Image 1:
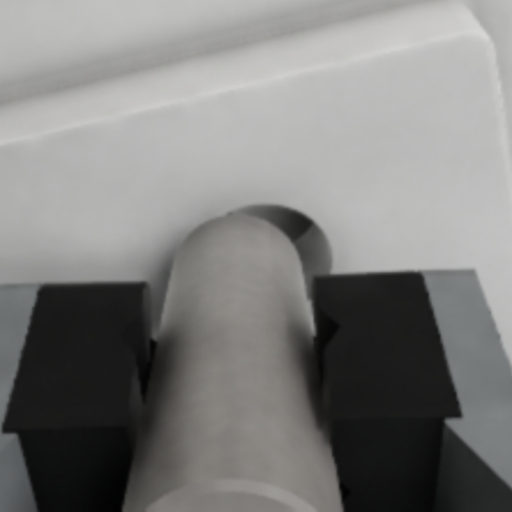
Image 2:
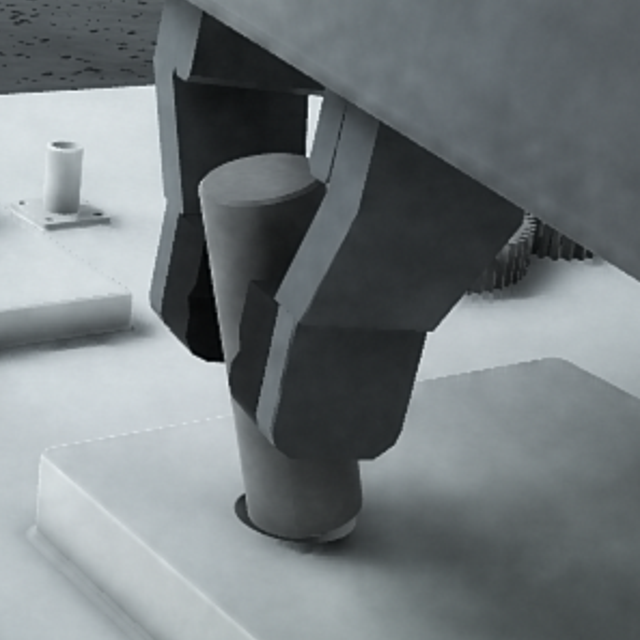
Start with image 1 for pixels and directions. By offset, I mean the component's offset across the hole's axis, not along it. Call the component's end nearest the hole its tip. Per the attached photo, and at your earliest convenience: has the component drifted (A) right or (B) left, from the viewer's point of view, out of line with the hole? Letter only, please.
B
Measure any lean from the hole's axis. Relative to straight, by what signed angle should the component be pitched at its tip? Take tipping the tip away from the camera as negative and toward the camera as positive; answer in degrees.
+15°
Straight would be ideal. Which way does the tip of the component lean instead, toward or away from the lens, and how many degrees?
Away from the lens, 15°
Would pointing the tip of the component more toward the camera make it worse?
No
